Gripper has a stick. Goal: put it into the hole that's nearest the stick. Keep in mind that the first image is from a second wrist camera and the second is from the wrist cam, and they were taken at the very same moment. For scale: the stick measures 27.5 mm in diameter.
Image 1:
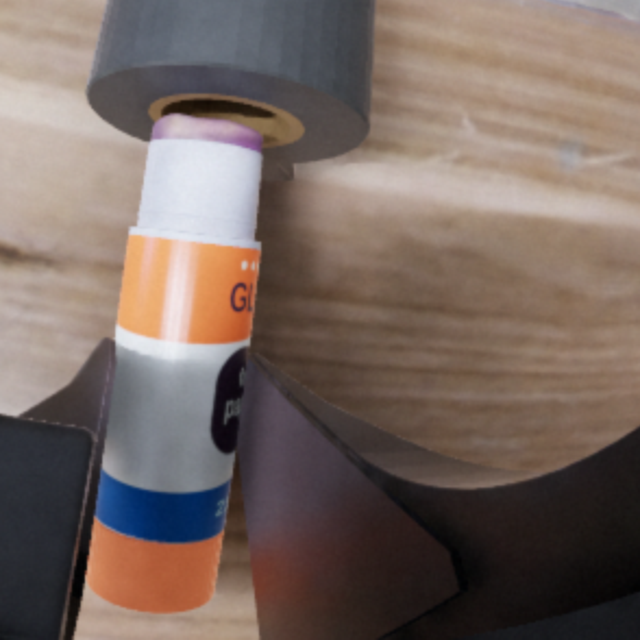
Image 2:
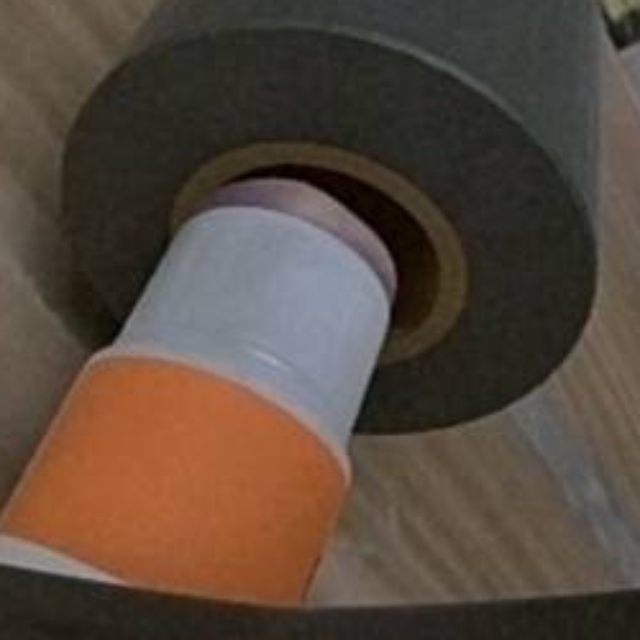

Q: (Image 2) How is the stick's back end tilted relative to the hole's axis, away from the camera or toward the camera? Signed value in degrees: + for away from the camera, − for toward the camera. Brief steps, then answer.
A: If it were straight, the stick would be seen about 46° from end-on
It's seen about 53° from end-on
Its back end leans 53 - 46 = 7° away from the camera, so its leading end points toward the camera
Answer: +7
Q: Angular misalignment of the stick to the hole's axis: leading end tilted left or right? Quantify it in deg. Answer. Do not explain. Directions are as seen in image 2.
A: Right, 3 degrees
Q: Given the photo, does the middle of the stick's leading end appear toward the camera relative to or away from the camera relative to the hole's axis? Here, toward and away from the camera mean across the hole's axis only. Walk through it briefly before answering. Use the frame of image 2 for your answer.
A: Image 2: leading end at (296, 247), hole at (314, 265)
Image 1: leading end at (208, 123), hole at (225, 123)
Let g be the gap along the axis, d the offset away from image 2's camera, and s the offset to the right in image 2
s ≈ -2.6 mm
In image 2 it looks -1.2 mm out along the axis: 0.72 g + 0.69 d + 0.01 s = -1.2
In image 1 it looks 0.6 mm out along the axis: 0.95 g + 0.27 d - 0.17 s = 0.6
Solving: g = 0.9 mm, d = -2.7 mm
Answer: Toward
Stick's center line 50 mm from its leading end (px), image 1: (179, 356)
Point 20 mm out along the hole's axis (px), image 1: (212, 213)
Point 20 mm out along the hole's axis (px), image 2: (264, 405)
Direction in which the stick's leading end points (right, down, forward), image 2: [0.37, -0.70, 0.61]
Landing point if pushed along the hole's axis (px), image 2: (298, 241)
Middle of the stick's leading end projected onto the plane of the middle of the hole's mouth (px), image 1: (209, 119)
